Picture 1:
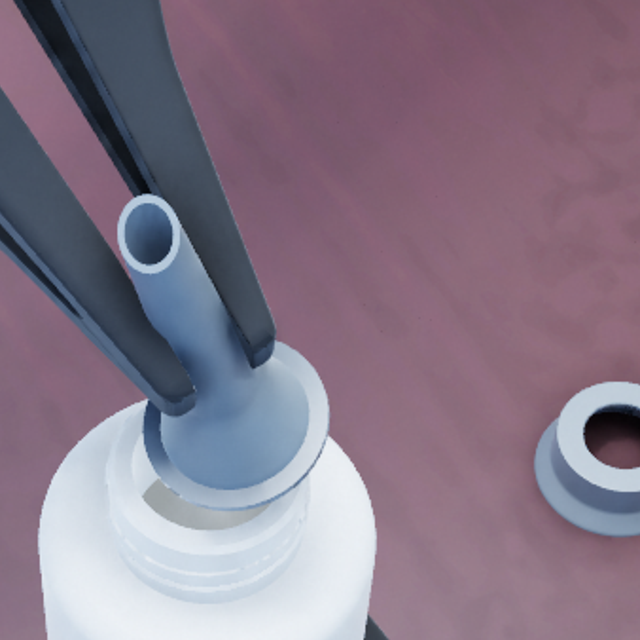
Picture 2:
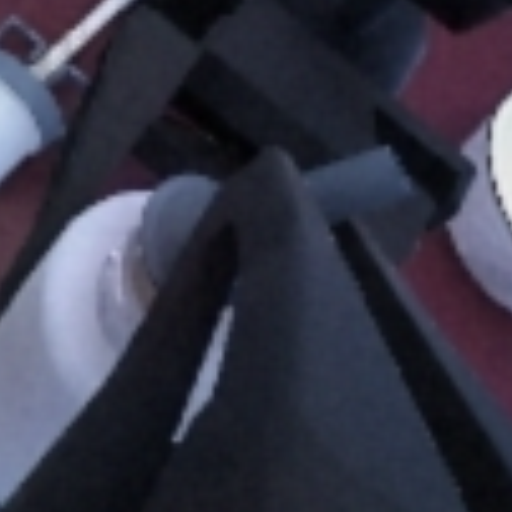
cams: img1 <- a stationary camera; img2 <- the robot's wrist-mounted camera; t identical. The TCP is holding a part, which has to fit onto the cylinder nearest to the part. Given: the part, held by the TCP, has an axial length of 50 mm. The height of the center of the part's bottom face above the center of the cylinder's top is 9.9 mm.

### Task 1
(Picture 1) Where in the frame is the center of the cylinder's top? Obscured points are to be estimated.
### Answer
(208, 463)

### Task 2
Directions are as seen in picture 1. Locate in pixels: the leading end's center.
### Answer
(236, 423)

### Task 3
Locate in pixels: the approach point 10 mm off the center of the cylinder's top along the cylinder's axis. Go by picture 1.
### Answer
(208, 419)

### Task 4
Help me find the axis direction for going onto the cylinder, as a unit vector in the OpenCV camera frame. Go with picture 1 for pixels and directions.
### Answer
[0.03, 0.51, 0.86]

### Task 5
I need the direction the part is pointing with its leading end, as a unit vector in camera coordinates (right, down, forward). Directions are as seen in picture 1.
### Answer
[0.23, 0.37, 0.90]

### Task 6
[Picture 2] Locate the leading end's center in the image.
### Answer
(196, 243)

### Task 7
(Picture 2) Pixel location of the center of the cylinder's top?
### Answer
(184, 279)

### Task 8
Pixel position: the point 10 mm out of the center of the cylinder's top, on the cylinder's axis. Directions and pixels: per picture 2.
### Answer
(205, 262)

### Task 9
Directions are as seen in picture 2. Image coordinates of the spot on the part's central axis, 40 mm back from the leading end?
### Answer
(361, 183)

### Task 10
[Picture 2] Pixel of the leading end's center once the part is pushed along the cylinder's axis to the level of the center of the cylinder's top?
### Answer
(175, 261)

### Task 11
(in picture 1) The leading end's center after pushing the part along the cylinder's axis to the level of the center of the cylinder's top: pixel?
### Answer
(235, 468)

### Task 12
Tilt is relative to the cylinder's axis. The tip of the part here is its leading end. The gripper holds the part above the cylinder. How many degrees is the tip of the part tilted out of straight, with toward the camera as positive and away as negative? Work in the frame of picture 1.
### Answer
-9°

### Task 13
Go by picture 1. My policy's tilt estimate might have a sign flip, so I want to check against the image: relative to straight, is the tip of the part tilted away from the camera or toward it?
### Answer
The tip is tilted away from the camera.

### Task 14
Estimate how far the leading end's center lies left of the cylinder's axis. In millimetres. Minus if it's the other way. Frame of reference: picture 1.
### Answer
-3

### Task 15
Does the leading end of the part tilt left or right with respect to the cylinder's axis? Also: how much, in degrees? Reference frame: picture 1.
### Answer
Right, 12°
